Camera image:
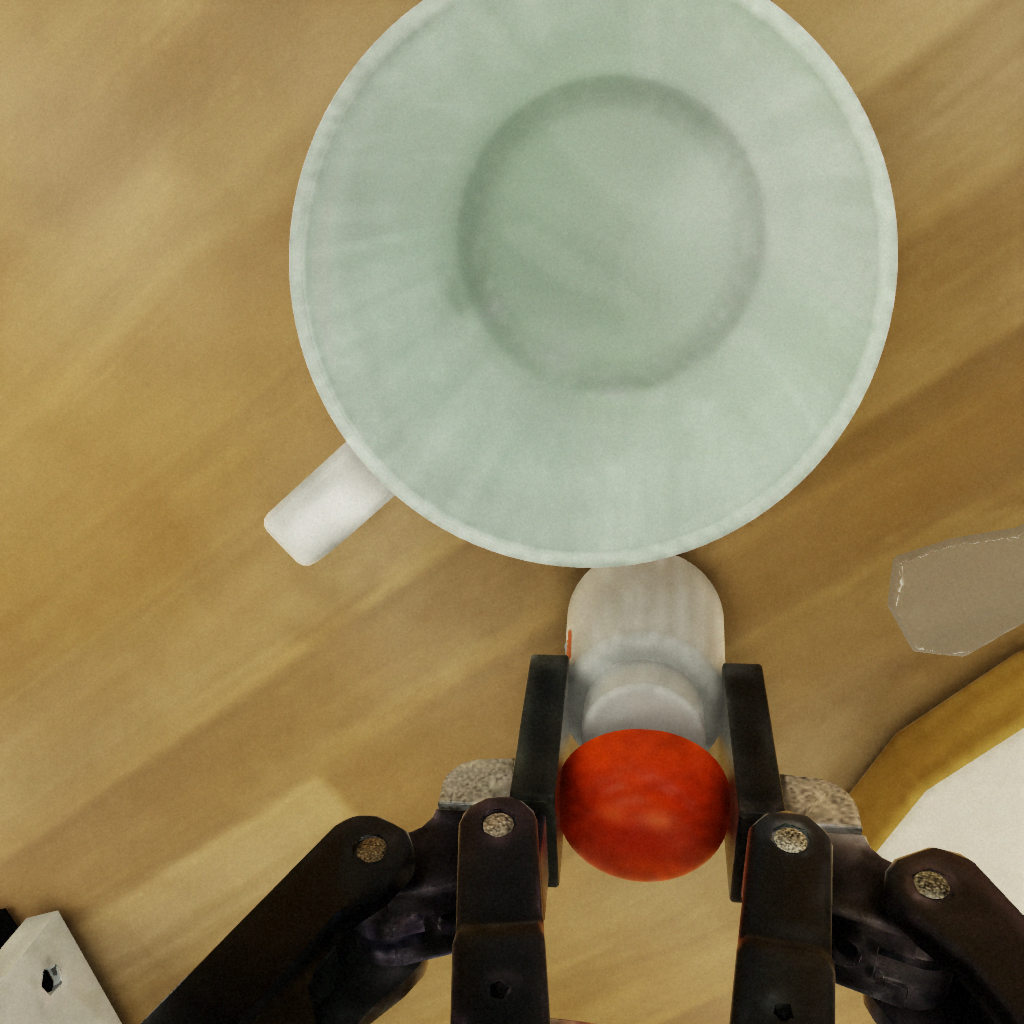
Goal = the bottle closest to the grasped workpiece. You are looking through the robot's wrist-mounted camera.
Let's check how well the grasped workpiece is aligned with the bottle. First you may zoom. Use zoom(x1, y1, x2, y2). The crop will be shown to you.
zoom(470, 530, 800, 860)
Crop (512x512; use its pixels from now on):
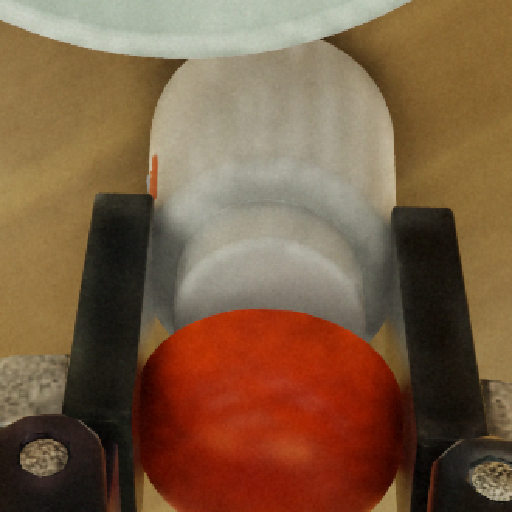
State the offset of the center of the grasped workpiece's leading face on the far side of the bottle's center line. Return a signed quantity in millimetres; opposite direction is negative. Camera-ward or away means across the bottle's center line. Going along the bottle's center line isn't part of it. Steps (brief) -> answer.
Leading end at (267, 403), bottle at (267, 326)
Gap along the axis ≈ 5.7 mm
Pushed straight on, it lands at (268, 374)
Its miss has a component of 48.4 px away from the camera
Scale that way ≈ 7.56 px/mm
Offset = 48.4 / 7.56 = 6.4 mm
=> +6.4
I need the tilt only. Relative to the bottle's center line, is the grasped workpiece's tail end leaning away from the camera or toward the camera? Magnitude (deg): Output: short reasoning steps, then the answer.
If it were straight, the grasped workpiece would be seen about 34° from end-on
It's seen about 47° from end-on
Its tail end leans 47 - 34 = 13° away from the camera, so its leading end points toward the camera
=> 13 degrees away
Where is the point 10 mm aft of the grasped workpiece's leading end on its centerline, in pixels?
(267, 474)
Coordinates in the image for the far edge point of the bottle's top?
(266, 409)
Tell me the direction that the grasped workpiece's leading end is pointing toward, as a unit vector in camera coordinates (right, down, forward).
[0.11, -0.52, 0.85]
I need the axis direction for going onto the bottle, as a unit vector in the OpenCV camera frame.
[0.13, -0.32, 0.94]
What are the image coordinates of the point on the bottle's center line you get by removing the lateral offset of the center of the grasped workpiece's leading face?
(267, 354)
